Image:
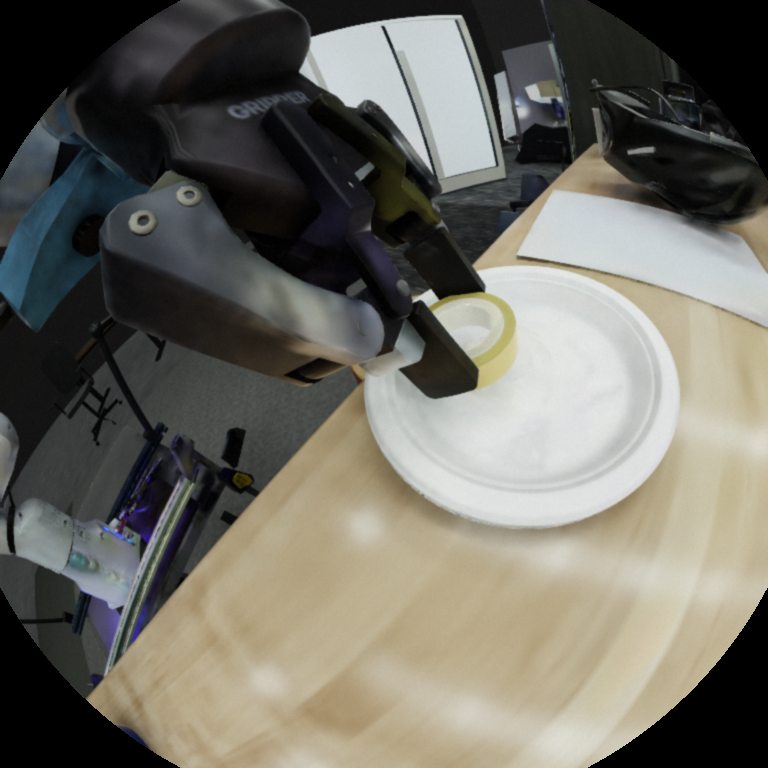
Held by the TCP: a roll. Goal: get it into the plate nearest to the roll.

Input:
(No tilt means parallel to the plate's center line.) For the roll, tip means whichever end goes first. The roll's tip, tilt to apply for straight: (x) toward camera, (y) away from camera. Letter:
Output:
x
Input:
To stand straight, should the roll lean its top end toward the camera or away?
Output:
away
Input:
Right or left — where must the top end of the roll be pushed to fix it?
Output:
It must be pushed to the right.
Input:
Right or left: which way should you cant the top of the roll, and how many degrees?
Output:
Right, 7.0 degrees
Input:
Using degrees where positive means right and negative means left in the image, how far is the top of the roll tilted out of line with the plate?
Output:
-7.0°
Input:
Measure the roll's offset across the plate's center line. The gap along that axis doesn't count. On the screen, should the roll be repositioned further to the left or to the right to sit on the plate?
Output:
It should be repositioned further to the right.
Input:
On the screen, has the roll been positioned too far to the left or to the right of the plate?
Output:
It has been positioned too far to the left.
